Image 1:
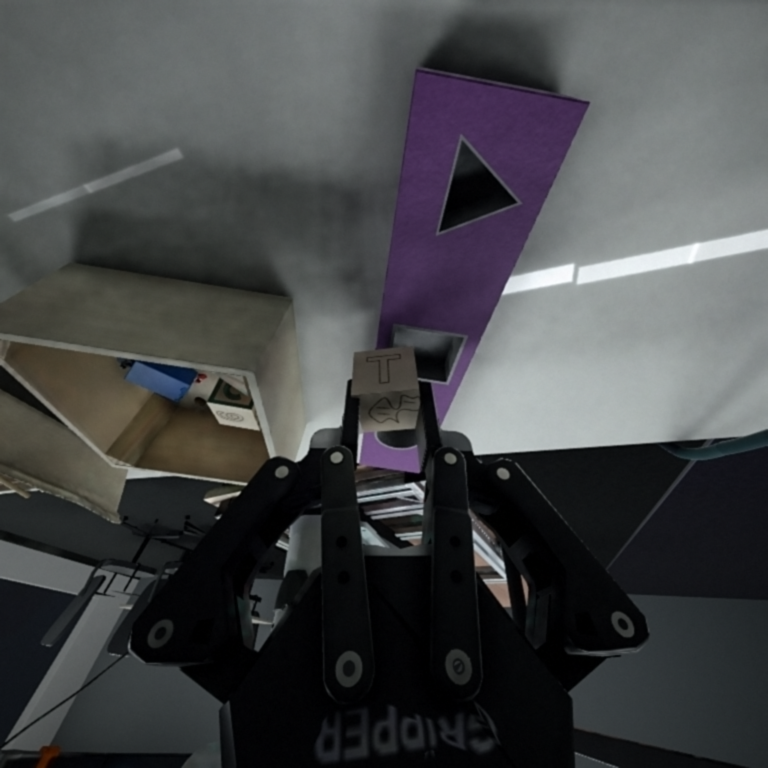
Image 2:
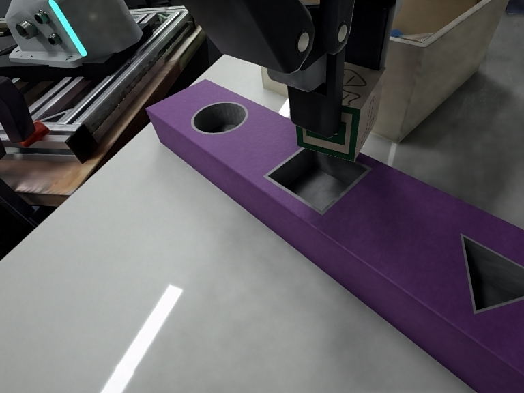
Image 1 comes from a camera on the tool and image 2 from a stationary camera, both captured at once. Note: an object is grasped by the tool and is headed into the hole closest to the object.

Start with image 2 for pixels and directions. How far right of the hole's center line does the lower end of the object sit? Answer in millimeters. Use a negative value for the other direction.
8
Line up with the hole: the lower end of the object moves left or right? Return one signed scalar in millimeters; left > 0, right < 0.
8
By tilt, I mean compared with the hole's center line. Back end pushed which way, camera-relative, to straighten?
Away from the camera.
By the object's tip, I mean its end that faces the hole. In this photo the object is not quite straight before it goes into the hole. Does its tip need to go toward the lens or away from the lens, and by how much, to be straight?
Toward the lens, 5°
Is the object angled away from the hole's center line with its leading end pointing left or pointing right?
right
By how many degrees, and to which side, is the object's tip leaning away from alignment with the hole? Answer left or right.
2 degrees, right
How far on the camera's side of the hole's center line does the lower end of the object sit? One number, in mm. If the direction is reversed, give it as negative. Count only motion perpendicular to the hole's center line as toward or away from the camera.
-17
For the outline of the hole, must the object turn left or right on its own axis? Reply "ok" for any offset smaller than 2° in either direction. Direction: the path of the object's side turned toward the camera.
left
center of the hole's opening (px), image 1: [423, 356]
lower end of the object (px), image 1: [387, 369]
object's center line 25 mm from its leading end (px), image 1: [387, 405]
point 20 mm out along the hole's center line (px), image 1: [423, 383]
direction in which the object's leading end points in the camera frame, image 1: [-0.01, -0.72, 0.69]
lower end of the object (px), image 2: [336, 133]
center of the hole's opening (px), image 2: [316, 172]
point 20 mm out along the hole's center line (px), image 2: [318, 140]
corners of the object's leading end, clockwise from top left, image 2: [322, 110], [376, 121], [354, 162], [297, 146]
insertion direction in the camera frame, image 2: [0.10, 0.67, 0.74]
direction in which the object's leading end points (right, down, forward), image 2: [0.16, 0.60, 0.79]
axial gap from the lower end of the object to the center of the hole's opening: 11 mm
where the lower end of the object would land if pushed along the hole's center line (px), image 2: [335, 150]
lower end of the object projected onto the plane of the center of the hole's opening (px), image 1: [388, 355]
